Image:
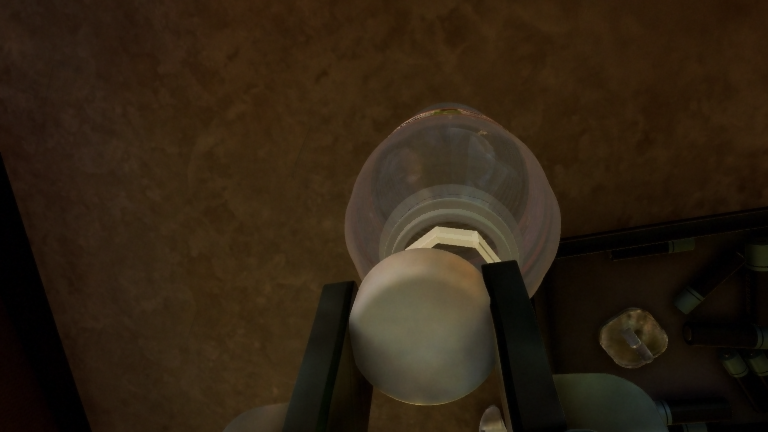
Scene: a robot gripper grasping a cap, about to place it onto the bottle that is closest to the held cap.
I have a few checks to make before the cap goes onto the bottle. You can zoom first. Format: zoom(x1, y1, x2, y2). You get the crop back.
zoom(300, 160, 560, 420)
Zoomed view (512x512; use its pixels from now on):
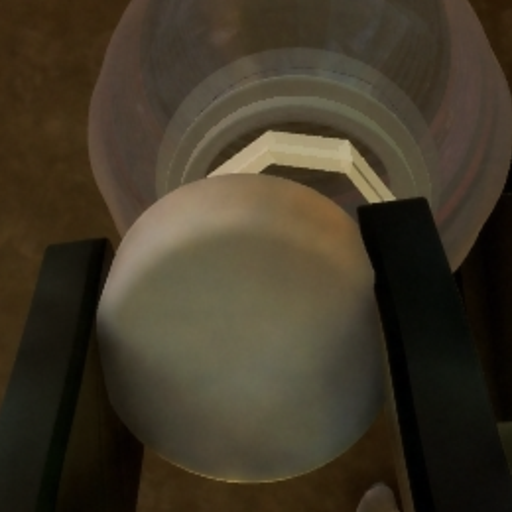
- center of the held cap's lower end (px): (245, 304)
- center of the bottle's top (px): (296, 249)
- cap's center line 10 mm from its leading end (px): (243, 353)
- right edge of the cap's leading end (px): (387, 311)
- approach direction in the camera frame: [0.12, -0.27, 0.96]
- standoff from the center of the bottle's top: 7.3 mm
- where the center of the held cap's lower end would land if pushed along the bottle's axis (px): (248, 273)
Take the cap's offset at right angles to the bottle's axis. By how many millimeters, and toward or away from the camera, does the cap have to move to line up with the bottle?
3.0 mm toward the camera.
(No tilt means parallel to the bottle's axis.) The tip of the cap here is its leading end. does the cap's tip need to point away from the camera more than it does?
no
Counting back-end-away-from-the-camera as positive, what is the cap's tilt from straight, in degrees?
-2 degrees
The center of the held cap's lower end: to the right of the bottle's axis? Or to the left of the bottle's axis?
left
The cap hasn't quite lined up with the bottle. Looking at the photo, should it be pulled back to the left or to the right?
It should be pulled back to the right.
